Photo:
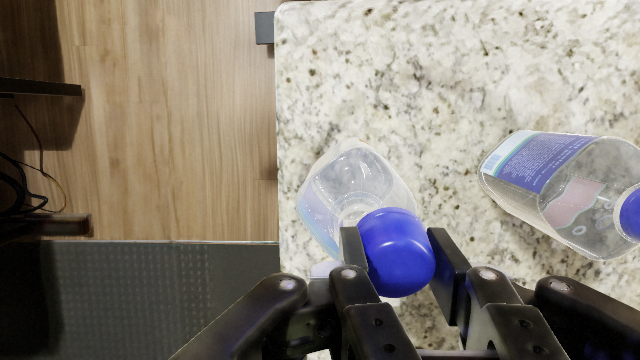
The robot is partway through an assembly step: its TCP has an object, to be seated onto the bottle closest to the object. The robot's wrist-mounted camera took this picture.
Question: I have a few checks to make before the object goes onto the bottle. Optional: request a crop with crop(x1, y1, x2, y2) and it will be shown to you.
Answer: crop(300, 150, 470, 320)
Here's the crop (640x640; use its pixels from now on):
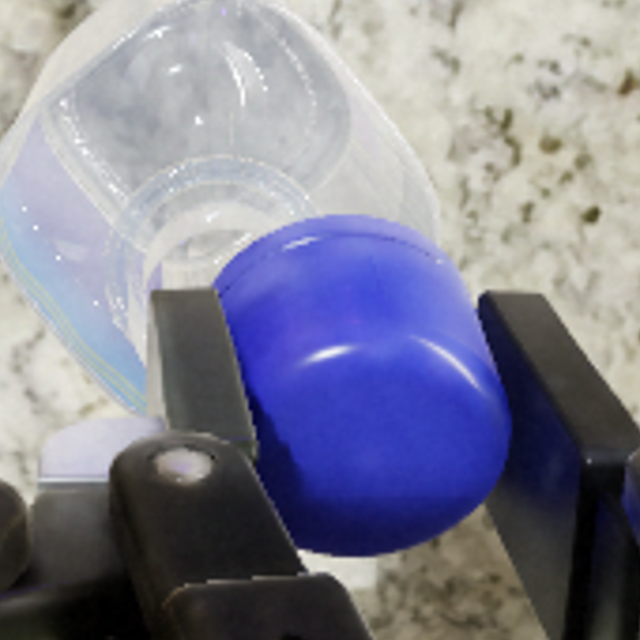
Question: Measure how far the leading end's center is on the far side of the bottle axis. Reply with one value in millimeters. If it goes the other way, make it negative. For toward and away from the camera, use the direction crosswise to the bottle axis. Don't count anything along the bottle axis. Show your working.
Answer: Leading end at [333, 327], bottle at [226, 312]
Gap along the axis ≈ 22.0 mm
Pushed straight on, it lands at [312, 275]
Its miss has a component of 13.7 px toward the camera
Scale that way ≈ 7.66 px/mm
Offset = 13.7 / 7.66 = 1.8 mm
So: -1.8
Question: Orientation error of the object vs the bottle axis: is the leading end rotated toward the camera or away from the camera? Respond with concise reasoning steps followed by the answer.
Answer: Leading end at [333, 327]
20 mm back along its center line: [363, 448]
If it were straight, that would be at [356, 387]
The difference has a component of 65.8 px away from the camera
At about 9.6 px/mm, that's 65.8 / 9.6 = 6.9 mm
Its back end leans asin(6.9 / 20) = 20° that way, so its leading end points toward the camera
So: Toward
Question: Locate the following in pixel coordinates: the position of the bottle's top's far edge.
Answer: [252, 405]
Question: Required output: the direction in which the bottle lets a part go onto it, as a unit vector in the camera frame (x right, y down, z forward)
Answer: [0.05, -0.16, 0.99]
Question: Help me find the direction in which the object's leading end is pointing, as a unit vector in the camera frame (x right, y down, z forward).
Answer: [-0.01, -0.48, 0.87]
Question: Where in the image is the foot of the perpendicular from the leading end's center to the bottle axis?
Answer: [236, 368]
